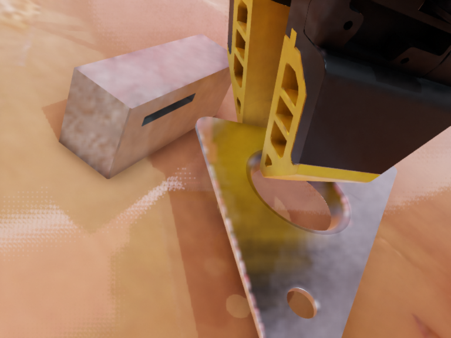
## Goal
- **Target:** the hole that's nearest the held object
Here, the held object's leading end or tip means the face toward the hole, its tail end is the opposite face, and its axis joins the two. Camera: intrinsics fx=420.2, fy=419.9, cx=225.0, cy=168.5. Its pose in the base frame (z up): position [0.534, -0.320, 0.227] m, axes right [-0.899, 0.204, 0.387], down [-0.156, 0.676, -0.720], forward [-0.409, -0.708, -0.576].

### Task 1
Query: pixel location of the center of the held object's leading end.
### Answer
(199, 119)
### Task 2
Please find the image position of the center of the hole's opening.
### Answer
(170, 108)
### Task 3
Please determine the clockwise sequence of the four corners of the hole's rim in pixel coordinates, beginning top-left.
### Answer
(144, 116), (196, 92), (192, 101), (141, 126)
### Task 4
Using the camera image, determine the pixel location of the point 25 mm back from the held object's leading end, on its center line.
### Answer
(250, 155)
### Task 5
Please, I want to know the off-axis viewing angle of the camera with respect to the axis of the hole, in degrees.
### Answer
69°
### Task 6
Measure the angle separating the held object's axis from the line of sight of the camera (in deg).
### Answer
73°
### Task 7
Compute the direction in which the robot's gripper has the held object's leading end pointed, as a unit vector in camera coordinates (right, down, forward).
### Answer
[-0.80, -0.58, 0.18]
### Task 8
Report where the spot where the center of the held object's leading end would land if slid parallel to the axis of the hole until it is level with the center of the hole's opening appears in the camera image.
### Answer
(177, 104)
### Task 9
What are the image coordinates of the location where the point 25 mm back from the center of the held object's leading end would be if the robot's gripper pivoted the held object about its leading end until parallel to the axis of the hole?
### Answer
(250, 155)
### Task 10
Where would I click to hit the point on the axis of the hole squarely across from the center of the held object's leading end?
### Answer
(193, 124)
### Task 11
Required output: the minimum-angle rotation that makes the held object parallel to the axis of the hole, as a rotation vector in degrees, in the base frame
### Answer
[0, 0, 0]
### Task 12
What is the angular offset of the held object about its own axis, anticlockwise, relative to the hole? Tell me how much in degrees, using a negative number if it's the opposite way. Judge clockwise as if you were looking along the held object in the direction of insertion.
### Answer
0
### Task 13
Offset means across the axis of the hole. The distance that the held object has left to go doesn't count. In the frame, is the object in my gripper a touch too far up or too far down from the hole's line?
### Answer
up
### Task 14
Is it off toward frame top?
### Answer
Yes
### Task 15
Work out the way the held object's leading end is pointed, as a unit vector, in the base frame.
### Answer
[0.74, -0.68, 0.00]
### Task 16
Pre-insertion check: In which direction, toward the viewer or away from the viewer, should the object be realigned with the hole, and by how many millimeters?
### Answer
Toward the viewer, 3.1 mm
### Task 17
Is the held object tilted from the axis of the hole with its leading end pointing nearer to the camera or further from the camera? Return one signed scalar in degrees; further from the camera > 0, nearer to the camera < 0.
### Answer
0
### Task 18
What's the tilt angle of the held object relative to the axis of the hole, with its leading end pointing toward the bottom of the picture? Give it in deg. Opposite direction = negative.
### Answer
0
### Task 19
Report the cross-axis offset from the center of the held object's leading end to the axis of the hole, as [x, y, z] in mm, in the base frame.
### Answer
[2.8, 3.0, -0.7]
